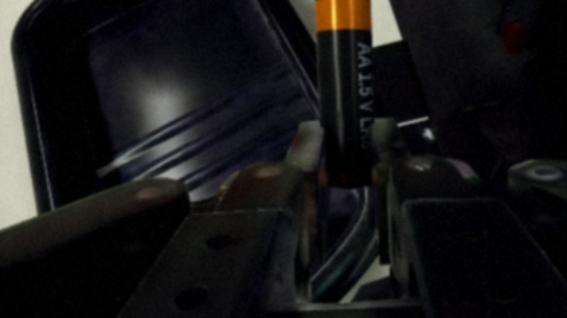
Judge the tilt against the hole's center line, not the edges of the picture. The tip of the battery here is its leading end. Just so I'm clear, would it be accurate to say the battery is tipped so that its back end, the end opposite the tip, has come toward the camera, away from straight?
No
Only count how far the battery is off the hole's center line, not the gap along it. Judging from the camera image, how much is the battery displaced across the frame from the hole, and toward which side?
2 mm toward the left
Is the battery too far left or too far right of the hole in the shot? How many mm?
Left, 2 mm
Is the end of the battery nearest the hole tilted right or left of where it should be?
left
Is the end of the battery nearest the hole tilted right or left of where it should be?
left
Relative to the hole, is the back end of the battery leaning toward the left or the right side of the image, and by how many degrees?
Toward the right side, 16.4 degrees
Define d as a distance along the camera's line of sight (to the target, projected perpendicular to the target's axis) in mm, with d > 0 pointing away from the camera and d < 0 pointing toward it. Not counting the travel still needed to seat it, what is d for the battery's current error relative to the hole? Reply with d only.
2
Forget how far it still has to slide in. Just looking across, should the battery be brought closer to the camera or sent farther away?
closer
